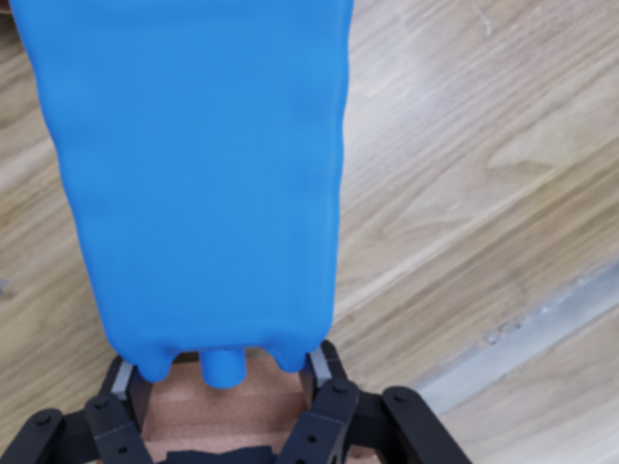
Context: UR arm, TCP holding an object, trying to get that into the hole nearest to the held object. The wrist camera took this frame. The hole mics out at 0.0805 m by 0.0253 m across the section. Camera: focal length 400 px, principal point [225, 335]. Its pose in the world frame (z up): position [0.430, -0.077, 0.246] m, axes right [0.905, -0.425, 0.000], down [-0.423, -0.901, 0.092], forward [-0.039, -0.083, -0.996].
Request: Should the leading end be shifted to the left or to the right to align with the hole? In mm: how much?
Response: 0 mm
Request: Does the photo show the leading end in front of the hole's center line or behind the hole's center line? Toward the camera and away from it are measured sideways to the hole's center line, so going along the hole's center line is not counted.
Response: behind
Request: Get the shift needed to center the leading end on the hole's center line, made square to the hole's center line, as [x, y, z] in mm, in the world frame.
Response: [0.1, -0.9, 1.6]
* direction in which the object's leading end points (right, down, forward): [0.08, 0.84, 0.53]
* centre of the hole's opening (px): [228, 415]
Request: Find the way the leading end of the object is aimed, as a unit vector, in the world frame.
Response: [-0.31, -0.84, -0.45]
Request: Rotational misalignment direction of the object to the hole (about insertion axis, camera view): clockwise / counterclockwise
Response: clockwise
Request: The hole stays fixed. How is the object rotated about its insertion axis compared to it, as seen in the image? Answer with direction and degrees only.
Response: clockwise 2 degrees
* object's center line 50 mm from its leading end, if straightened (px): [215, 269]
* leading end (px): [224, 375]
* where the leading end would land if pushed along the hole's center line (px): [227, 412]
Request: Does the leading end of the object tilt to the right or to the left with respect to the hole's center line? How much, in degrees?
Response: right, 1°
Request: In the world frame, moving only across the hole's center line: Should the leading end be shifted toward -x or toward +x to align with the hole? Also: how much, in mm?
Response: 0 mm
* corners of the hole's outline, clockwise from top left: [145, 403], [309, 391], [321, 429], [138, 442]
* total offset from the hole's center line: 2 mm
